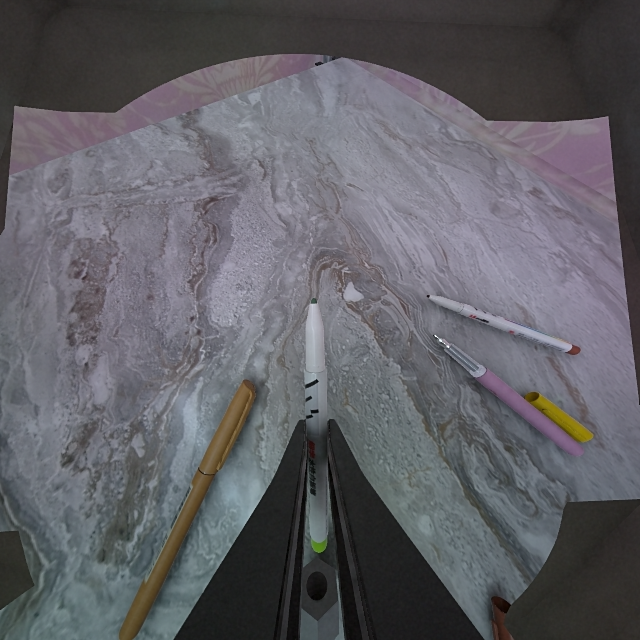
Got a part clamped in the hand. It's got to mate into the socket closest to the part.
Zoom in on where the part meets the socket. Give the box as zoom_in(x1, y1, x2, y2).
zoom_in(210, 390, 420, 600)
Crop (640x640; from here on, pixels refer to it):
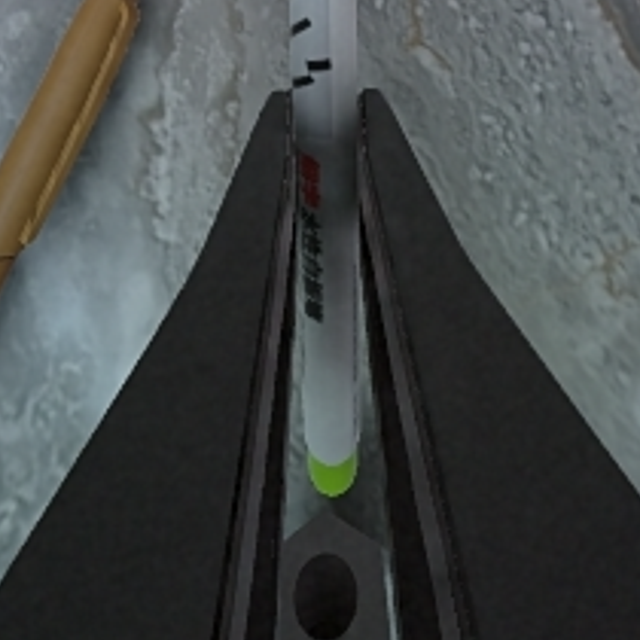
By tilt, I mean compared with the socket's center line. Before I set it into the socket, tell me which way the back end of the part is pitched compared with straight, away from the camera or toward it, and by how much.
Toward the camera by 12°
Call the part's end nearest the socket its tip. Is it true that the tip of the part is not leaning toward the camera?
Yes
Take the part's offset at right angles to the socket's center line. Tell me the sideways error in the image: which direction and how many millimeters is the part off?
Right, 1.5 mm
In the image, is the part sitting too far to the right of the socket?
Yes
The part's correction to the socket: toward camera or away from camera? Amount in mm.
Toward camera, 2.7 mm.
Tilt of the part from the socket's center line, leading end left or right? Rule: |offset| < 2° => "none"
none
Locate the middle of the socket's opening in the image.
[325, 594]
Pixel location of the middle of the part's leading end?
[333, 463]
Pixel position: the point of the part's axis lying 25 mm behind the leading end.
[330, 347]
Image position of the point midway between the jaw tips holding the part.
[325, 124]
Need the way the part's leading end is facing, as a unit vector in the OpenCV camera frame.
[0.02, 0.99, 0.17]
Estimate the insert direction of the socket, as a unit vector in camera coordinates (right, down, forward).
[0.01, 1.00, -0.04]
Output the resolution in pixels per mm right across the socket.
5.9
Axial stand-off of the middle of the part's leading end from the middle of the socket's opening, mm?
18.3 mm
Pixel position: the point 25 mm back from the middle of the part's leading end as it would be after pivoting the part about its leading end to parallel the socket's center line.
[331, 316]
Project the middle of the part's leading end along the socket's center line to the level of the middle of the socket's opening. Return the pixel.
[334, 572]
